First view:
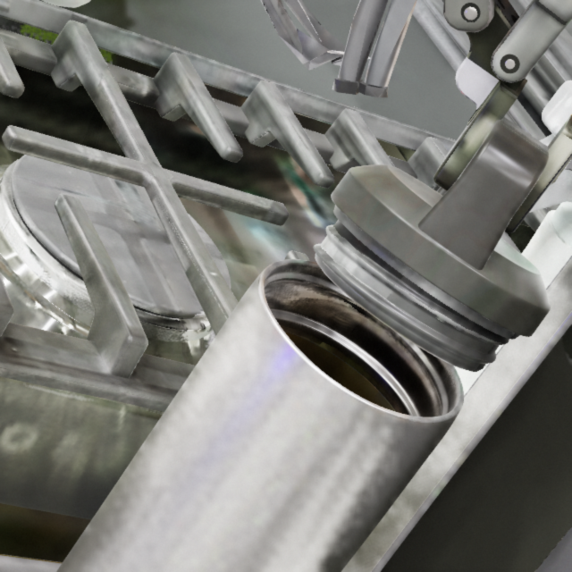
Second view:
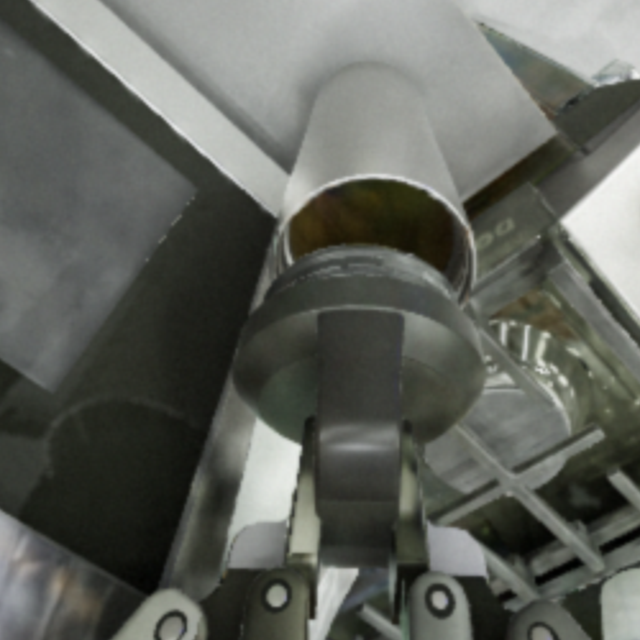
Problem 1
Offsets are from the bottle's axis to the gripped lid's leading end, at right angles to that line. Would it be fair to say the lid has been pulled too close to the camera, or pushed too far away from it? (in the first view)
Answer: pushed
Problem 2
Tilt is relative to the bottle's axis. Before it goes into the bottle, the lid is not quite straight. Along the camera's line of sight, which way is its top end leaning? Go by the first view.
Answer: Away from the camera
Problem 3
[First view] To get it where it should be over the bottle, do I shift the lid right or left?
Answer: left
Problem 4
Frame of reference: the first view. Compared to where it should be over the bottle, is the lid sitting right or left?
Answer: right
